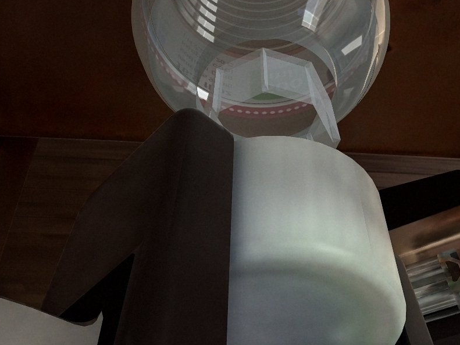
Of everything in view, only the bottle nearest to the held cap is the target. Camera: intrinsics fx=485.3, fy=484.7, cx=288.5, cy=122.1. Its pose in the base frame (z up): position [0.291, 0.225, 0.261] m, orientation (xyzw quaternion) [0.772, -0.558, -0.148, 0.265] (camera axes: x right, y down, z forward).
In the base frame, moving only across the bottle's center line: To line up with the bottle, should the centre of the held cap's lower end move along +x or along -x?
-x
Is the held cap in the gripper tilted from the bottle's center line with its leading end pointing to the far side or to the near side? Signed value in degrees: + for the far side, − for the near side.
-1
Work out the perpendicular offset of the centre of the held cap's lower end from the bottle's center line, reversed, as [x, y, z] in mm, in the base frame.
[-2.5, -1.1, 0.0]
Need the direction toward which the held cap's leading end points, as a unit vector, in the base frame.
[0.02, -0.01, -1.00]
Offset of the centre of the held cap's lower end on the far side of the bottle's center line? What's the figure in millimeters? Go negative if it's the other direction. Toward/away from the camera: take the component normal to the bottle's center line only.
-3
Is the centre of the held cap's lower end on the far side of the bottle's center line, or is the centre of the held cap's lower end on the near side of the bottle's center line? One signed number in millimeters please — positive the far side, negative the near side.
-3
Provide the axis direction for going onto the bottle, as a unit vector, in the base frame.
[0.00, 0.00, -1.00]
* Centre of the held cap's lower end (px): (271, 221)
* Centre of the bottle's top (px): (268, 145)
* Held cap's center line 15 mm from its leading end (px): (274, 322)
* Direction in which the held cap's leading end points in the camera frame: [-0.05, -0.59, 0.80]
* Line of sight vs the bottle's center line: 38°
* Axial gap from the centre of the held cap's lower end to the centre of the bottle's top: 20 mm
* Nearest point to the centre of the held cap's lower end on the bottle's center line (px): (273, 234)
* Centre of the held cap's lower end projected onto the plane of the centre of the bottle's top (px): (267, 132)
